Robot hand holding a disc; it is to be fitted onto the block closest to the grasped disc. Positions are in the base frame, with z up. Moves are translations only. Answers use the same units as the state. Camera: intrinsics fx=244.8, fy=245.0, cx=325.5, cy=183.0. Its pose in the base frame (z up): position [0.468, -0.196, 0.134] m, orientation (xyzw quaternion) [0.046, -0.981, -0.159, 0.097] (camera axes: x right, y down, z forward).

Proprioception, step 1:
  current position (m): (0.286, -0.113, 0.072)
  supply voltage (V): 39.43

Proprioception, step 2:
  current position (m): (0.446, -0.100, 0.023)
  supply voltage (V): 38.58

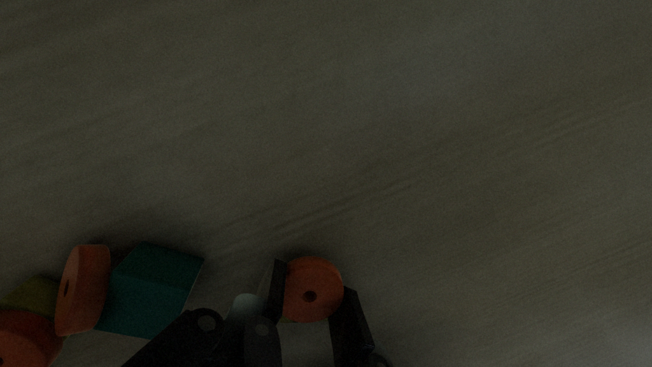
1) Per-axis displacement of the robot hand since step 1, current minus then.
(0.160, 0.013, -0.049)
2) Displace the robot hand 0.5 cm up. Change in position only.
(0.000, 0.000, 0.005)
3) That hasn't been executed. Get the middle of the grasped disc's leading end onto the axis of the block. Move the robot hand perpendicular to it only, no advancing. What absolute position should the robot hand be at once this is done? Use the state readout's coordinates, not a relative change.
(0.444, -0.084, 0.023)
